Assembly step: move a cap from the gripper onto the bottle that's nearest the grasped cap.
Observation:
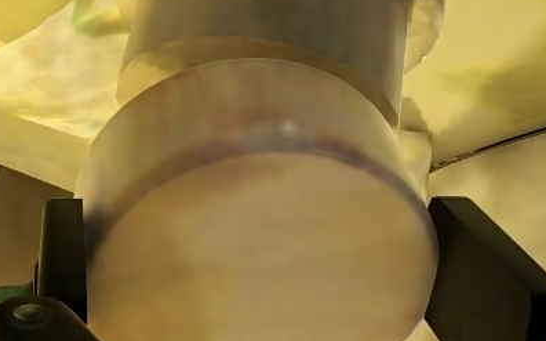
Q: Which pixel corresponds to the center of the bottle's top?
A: x=252, y=118
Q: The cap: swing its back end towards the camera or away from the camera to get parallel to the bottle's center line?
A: away
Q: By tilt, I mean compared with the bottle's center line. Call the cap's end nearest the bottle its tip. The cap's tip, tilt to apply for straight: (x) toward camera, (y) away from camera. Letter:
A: x
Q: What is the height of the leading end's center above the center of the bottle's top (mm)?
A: 17.4 mm
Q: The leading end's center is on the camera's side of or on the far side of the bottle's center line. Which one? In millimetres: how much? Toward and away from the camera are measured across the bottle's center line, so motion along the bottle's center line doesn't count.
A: far side, 0.4 mm
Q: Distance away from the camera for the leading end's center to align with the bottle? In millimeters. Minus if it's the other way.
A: -0.4
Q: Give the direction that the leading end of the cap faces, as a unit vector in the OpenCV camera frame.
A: [-0.02, -0.55, 0.84]
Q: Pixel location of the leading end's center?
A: x=236, y=197
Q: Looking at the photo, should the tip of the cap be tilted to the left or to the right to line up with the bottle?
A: To the right.
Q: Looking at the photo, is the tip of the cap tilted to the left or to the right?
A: To the left.
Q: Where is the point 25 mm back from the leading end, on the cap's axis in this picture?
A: x=257, y=287
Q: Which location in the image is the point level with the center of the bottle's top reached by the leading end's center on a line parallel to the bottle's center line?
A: x=250, y=118
